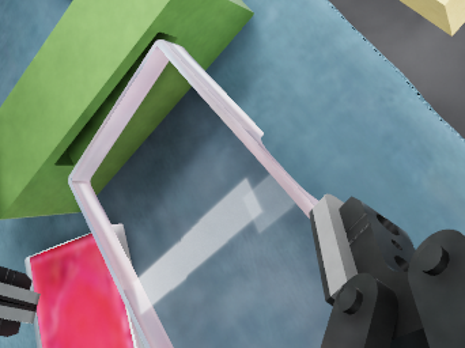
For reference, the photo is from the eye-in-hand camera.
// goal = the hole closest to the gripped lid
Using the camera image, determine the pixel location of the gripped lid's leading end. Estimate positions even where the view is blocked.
[118, 113]
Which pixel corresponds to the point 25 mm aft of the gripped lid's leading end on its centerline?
[143, 152]
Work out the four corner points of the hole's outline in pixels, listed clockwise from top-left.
[158, 31], [178, 37], [74, 165], [53, 165]
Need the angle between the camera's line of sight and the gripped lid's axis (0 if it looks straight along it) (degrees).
48.5
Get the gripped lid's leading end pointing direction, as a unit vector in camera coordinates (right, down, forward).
[-0.47, -0.59, 0.66]
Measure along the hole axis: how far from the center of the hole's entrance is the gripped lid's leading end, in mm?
5 mm
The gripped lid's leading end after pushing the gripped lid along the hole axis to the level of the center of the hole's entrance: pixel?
[113, 106]
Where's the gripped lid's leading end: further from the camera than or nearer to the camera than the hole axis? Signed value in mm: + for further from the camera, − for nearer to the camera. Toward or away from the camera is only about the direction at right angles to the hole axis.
2
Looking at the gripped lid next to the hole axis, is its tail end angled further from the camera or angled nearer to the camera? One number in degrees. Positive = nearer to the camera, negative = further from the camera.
9.7
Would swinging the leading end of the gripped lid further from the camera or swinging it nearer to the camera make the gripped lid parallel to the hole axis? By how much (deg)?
9.7 deg nearer
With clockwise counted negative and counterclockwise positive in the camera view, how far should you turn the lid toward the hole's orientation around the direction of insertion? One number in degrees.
-1.8°
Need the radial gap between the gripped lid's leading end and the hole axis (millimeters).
2
